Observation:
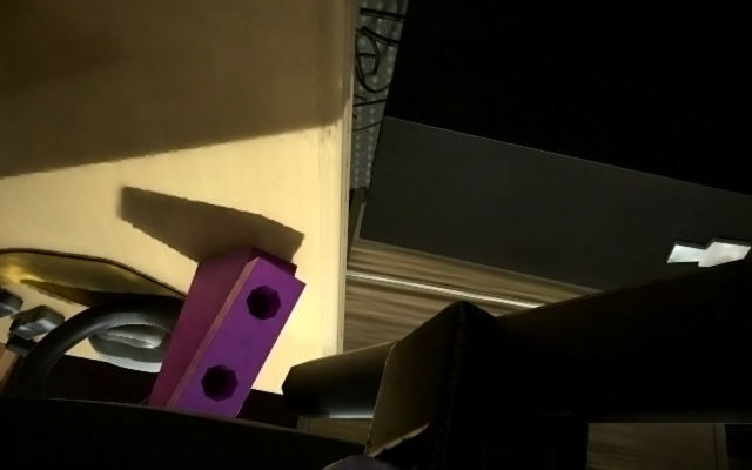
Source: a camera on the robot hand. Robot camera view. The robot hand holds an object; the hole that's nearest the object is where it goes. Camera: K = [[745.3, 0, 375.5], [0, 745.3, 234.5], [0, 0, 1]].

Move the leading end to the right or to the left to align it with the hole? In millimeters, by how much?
7.0 mm right
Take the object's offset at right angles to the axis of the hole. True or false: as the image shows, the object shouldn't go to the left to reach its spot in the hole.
True
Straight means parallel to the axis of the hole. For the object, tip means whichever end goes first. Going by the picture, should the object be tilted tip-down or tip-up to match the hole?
tip-up
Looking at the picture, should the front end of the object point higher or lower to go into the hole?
higher
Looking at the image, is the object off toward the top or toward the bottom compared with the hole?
It's off toward the top of the image.
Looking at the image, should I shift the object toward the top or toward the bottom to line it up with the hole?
Shift it toward the bottom of the image.
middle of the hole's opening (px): (219, 382)
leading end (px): (306, 389)
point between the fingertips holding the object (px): (487, 355)
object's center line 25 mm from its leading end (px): (339, 385)
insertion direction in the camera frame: [-0.37, 0.15, 0.92]
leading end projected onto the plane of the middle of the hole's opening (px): (205, 374)
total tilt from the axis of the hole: 4.7°
